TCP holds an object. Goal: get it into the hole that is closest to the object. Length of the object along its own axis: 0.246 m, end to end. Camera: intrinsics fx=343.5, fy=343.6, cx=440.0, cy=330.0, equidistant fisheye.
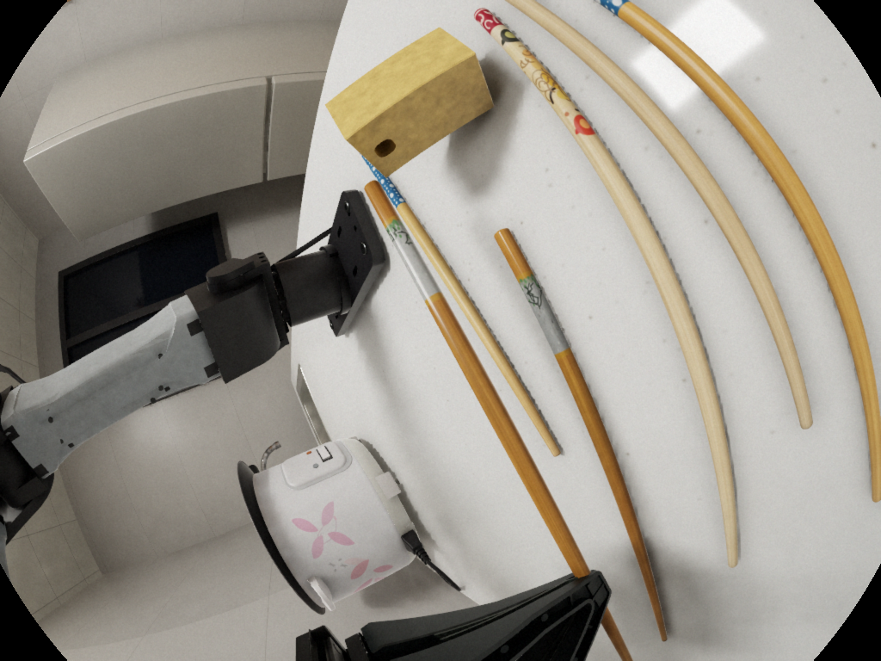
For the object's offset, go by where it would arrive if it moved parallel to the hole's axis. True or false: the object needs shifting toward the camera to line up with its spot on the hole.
True
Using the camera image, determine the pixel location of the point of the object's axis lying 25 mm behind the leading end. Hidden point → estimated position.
[396, 229]
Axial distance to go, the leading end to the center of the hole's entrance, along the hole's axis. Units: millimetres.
2.2 mm
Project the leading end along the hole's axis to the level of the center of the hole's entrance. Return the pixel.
[369, 182]
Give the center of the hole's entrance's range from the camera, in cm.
13.8 cm
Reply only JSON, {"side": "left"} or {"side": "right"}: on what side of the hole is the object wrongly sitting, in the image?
{"side": "left"}
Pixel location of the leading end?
[371, 185]
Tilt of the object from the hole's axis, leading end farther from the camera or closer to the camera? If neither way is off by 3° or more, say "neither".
neither
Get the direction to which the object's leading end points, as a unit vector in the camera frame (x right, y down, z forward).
[-0.46, -0.86, 0.22]
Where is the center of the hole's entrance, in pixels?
[385, 148]
